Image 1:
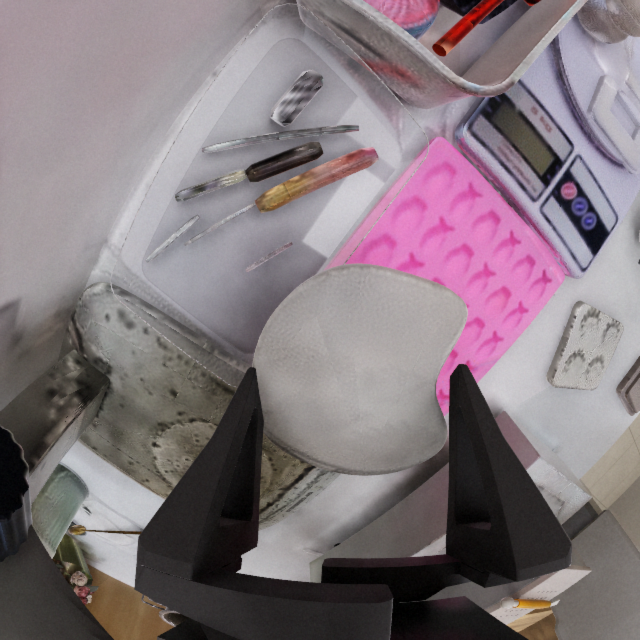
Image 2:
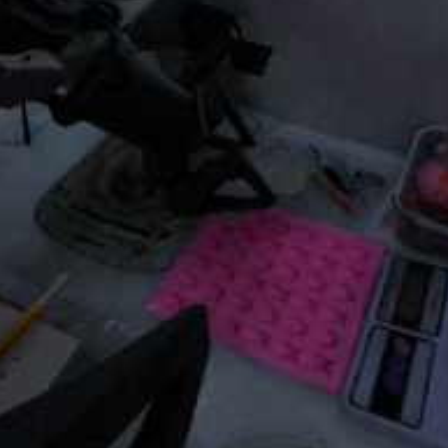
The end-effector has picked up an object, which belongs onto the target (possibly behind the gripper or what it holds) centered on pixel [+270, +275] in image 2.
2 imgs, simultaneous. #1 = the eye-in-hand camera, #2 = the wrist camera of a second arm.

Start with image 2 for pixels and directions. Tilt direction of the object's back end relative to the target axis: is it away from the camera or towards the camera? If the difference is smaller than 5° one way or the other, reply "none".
away
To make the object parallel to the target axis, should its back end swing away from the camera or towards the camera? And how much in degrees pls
towards, 9°
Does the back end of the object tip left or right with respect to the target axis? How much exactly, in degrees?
left, 1°
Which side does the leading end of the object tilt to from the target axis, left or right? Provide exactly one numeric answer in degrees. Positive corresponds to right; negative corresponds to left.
+1
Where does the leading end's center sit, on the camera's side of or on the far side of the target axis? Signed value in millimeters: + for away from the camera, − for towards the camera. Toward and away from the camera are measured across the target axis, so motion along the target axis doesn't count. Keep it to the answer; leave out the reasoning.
+55.1
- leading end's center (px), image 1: [364, 381]
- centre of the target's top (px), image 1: [426, 320]
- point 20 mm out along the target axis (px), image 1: [437, 332]
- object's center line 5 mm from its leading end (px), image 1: [364, 388]
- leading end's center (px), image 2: [256, 181]
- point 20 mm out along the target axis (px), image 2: [267, 266]
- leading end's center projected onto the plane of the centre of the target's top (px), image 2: [266, 226]
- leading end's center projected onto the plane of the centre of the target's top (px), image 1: [342, 312]
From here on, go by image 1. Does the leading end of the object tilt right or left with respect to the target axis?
right
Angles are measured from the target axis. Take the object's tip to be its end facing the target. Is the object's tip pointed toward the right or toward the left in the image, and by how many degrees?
Toward the right, 9°
